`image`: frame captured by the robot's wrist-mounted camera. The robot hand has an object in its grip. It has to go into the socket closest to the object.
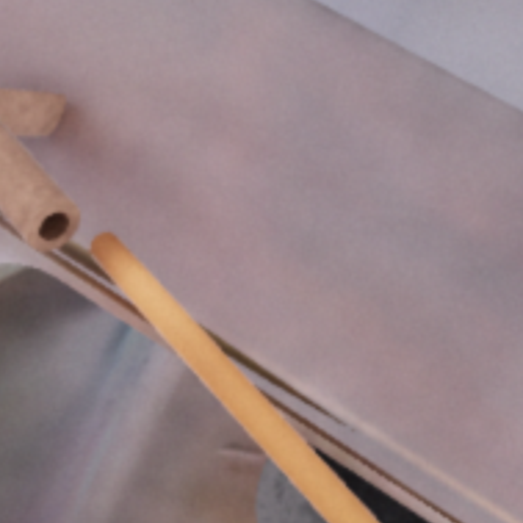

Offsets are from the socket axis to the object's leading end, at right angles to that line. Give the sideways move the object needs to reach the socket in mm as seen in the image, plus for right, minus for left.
-5 mm

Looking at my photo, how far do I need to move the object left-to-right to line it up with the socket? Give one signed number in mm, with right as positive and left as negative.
-5 mm
